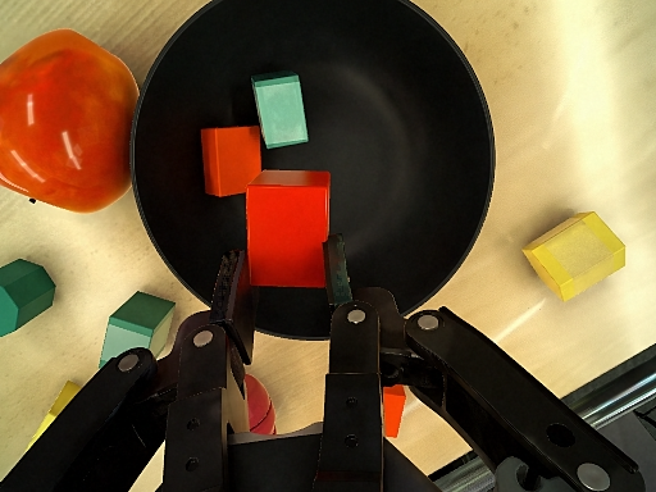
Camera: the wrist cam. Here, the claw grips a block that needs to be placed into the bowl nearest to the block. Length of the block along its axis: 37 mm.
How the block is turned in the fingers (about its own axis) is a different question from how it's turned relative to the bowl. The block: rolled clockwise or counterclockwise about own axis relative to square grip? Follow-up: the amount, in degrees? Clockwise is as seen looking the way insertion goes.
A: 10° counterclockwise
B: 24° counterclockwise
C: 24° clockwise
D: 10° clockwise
D
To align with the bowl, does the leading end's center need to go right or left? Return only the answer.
right
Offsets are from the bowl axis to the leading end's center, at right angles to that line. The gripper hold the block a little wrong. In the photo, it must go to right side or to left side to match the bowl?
Right side
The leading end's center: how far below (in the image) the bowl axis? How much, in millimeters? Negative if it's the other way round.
11
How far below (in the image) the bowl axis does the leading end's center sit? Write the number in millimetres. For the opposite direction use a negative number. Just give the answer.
11
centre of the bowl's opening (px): [311, 177]
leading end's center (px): [296, 213]
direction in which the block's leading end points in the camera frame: [0.01, -0.30, 0.95]
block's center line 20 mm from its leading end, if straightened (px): [291, 225]
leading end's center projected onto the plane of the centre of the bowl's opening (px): [301, 201]
